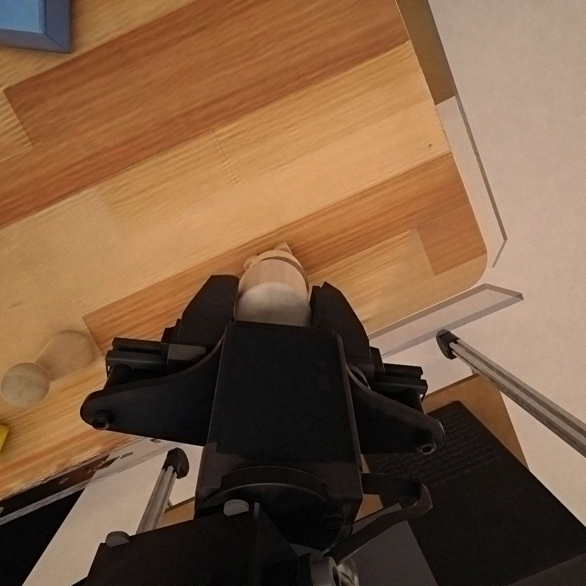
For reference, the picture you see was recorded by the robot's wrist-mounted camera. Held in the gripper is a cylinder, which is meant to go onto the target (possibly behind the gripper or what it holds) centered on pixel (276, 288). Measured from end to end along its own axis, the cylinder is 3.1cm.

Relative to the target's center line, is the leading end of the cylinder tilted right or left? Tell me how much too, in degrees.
0°
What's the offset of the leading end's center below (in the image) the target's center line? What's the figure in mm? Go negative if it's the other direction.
0.1
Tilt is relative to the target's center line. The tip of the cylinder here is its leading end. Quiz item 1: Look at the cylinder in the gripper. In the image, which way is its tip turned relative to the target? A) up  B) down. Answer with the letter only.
A
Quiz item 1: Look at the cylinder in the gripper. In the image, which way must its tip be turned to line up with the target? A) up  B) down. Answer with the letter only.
B
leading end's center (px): [272, 290]
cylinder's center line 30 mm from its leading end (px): [272, 319]
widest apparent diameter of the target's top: 65 px
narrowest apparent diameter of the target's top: 64 px
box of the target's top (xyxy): [244, 255, 309, 319]
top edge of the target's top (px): [276, 255]
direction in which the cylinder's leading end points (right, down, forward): [-0.05, -0.35, 0.94]
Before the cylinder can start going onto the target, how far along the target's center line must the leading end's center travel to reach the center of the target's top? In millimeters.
Unclear from nearly end-on: roughly 0 to 9 mm. A look from the side would help.
